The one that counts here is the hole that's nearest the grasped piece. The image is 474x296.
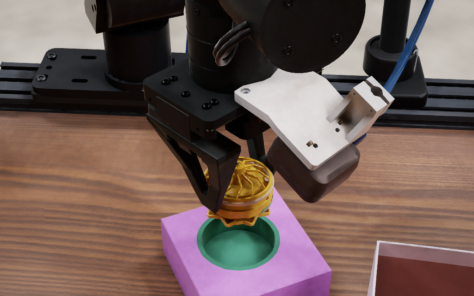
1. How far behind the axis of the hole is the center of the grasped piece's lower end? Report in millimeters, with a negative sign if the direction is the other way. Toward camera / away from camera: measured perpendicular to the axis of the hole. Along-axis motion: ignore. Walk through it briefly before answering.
Lower end at (237, 204), hole at (238, 238)
Gap along the axis ≈ 36.1 mm
Pushed straight in, it lands at (237, 239)
Its miss has a component of 0.4 px toward the viewer
Scale that way ≈ 0.98 px/mm
Offset = 0.4 / 0.98 = 0.4 mm
Answer: -0.4
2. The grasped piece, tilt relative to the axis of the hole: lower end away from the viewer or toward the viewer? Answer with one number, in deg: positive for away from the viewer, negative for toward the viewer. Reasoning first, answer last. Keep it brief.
Lower end at (237, 204)
30 mm back along its center line: (237, 171)
If it were straight, that would be at (238, 173)
The difference has a component of 1.5 px away from the viewer
At about 0.97 px/mm, that's 1.5 / 0.97 = 1.5 mm
Its rear end leans asin(1.5 / 30) = 3° that way, so its lower end points toward the viewer
Answer: -3
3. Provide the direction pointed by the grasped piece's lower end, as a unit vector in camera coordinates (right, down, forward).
[0.00, 0.80, 0.60]
